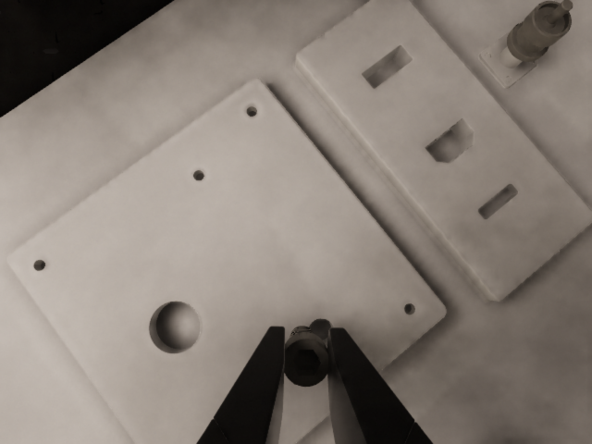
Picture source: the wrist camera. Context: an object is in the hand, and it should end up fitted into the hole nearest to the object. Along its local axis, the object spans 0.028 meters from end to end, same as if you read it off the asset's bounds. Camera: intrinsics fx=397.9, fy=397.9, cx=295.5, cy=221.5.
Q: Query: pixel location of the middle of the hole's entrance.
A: (321, 332)

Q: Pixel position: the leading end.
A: (301, 337)

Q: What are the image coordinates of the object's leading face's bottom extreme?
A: (301, 350)

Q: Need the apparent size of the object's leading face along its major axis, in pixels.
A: 25 px

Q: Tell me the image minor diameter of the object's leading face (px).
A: 24 px

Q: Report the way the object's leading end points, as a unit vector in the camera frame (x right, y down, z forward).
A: [-0.03, 0.05, 1.00]

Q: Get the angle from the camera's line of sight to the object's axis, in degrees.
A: 13.3°

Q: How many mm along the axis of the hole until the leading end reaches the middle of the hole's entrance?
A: Hard to tell when looking along the axis: probably 0 to 14 mm. A look from the side would settle it.

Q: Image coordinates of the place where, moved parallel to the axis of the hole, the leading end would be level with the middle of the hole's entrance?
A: (301, 336)

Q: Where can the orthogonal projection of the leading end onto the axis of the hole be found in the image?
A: (322, 333)

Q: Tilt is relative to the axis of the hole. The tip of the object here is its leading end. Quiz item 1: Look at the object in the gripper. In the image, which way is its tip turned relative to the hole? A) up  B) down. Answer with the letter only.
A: A

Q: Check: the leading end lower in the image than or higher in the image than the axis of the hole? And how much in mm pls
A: lower, 1 mm

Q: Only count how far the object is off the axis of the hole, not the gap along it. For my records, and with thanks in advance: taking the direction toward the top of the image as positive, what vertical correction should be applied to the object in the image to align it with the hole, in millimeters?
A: +1 mm
